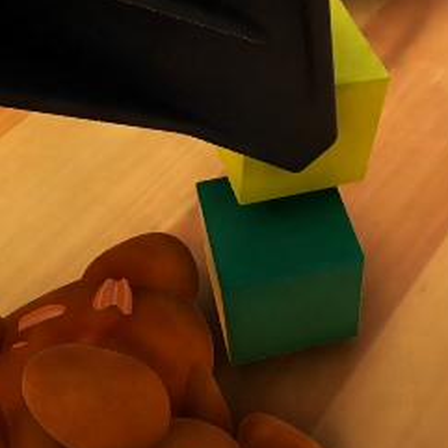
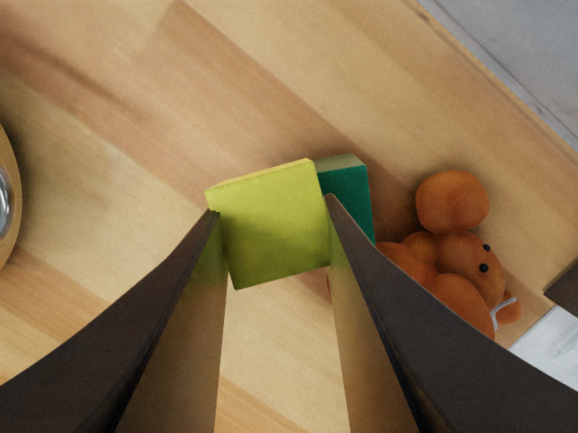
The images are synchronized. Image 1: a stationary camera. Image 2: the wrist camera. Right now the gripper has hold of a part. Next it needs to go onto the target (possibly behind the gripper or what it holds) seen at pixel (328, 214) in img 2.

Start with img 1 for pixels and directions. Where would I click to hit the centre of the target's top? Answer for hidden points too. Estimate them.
(276, 218)
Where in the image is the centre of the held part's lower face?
(280, 145)
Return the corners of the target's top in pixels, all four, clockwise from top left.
(194, 180), (326, 155), (366, 258), (220, 290)
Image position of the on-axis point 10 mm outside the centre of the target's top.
(275, 186)
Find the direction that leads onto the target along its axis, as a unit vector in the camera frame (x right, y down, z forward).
[0.01, 0.68, 0.74]
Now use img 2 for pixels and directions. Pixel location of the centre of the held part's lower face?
(275, 211)
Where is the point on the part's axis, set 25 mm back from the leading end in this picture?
(273, 224)
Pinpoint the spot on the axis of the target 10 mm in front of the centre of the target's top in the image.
(331, 223)
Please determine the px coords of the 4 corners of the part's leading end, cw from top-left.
(220, 181), (307, 157), (329, 239), (245, 262)
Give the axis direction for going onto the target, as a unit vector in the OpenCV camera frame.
[-0.01, -0.28, 0.96]
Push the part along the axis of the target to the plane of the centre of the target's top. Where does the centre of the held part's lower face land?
(275, 208)
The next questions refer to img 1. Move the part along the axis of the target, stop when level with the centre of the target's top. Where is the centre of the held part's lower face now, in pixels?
(280, 155)
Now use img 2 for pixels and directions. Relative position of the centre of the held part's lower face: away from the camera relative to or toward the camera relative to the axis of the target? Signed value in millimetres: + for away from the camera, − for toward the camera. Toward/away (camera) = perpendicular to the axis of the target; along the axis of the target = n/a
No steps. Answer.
-5
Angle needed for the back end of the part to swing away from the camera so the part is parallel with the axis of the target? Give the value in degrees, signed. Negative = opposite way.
7.0
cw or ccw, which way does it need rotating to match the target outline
cw
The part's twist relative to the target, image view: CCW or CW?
CCW
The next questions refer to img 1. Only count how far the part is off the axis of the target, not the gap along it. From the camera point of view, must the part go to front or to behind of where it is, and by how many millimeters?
To front, 18 mm
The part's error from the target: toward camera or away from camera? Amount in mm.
Away from camera, 18 mm.
